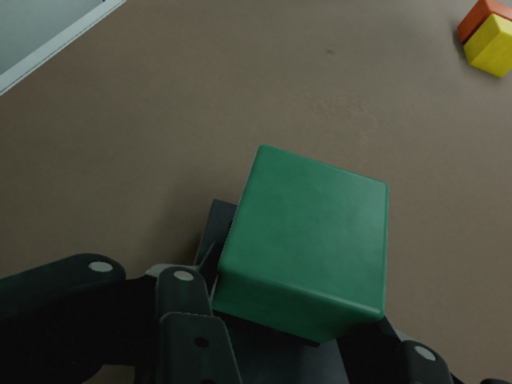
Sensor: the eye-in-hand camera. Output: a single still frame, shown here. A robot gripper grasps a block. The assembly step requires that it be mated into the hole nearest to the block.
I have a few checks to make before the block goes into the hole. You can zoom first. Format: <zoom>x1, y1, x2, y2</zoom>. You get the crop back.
<zoom>140, 174, 350, 384</zoom>
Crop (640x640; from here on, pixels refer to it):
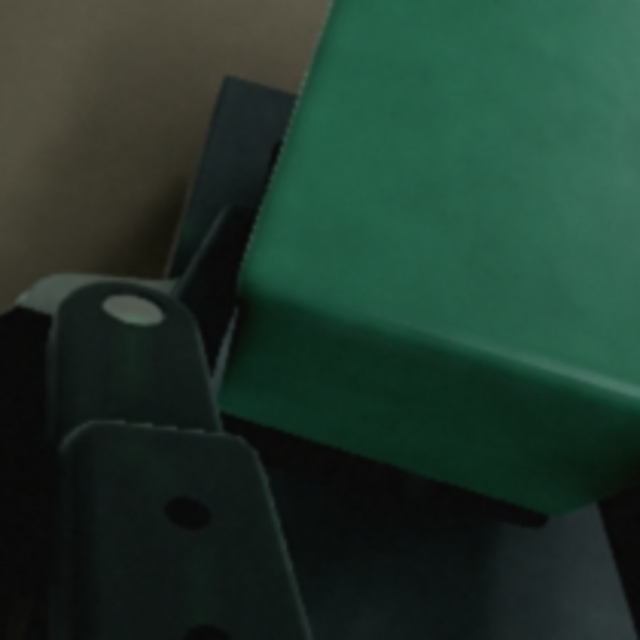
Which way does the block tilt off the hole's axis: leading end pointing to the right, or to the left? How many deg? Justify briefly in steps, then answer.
Leading end at x=425, y=293
30 mm back along its center line: x=482, y=211
If it were straight, that would be at x=507, y=204
The difference has a component of 24.6 px to the left
At about 7.71 px/mm, that's 24.6 / 7.71 = 3.2 mm
Its tail end leans asin(3.2 / 30) = 6° that way, so its leading end points to the right
So: Right, 6 degrees
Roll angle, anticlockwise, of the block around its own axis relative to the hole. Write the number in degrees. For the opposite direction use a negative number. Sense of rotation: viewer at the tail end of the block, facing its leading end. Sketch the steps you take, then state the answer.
Across its leading end, its midline runs from x=263, y=242 to x=587, y=344
Matched to the hole, that would run from x=259, y=256 to x=588, y=329
So it's rolled about 5° clockwise
So: -5
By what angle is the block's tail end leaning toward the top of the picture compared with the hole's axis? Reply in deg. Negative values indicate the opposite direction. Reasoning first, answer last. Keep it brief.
Leading end at x=425, y=293
30 mm back along its center line: x=482, y=211
If it were straight, that would be at x=507, y=204
The difference has a component of 9.0 px toward the bottom of the picture
At about 7.5 px/mm, that's 9.0 / 7.5 = 1.2 mm
Its tail end leans asin(1.2 / 30) = 2° that way, so its leading end points toward the top of the picture
So: -2
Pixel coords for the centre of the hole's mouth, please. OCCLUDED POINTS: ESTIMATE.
x=401, y=320
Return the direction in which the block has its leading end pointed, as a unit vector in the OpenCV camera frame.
[-0.17, 0.53, 0.83]
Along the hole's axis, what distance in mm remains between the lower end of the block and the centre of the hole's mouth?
10.3 mm
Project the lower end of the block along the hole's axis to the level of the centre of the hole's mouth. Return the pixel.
x=403, y=317
